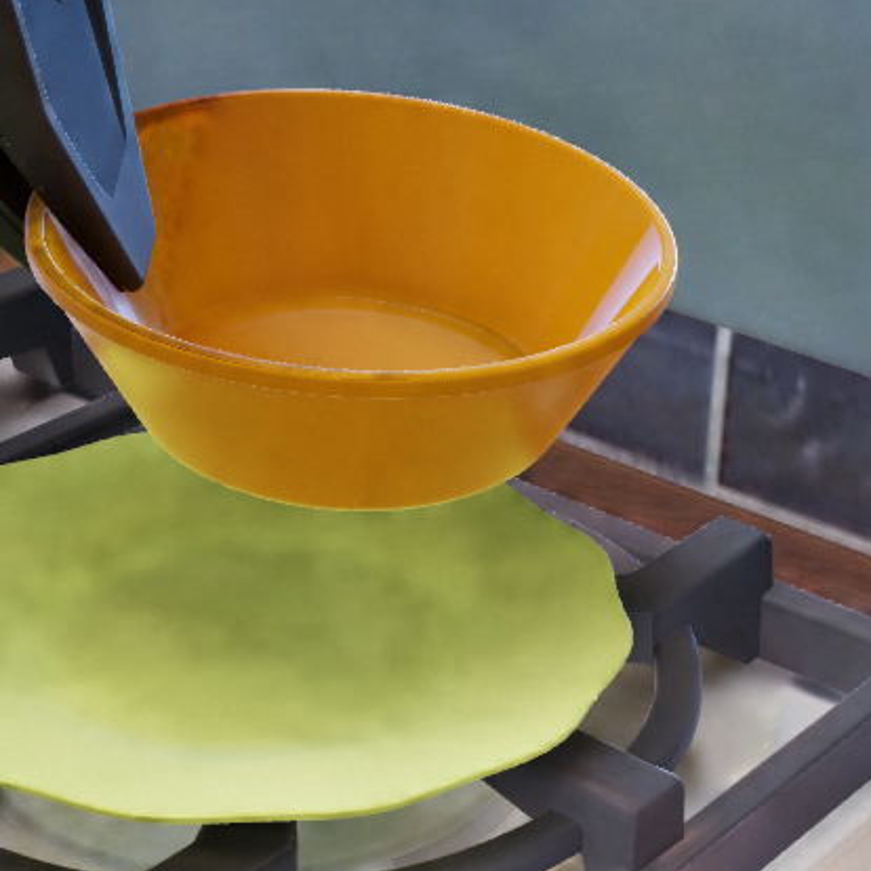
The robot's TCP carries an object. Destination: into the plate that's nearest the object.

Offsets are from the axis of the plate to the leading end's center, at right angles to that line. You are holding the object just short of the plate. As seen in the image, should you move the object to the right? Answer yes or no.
No
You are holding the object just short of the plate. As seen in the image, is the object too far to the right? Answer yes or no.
Yes
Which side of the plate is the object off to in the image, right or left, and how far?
Right, 10 mm
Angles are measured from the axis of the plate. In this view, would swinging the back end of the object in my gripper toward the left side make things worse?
No
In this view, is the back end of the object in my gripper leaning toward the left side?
No
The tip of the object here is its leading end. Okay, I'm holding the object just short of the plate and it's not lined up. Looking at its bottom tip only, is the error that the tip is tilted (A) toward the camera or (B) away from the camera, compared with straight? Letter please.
B
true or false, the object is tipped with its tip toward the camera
false
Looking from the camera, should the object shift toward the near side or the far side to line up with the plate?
Near side
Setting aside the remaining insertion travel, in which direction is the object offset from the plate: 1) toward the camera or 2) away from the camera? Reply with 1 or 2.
2
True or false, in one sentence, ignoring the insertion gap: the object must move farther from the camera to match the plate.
False, it must not move farther from the camera.
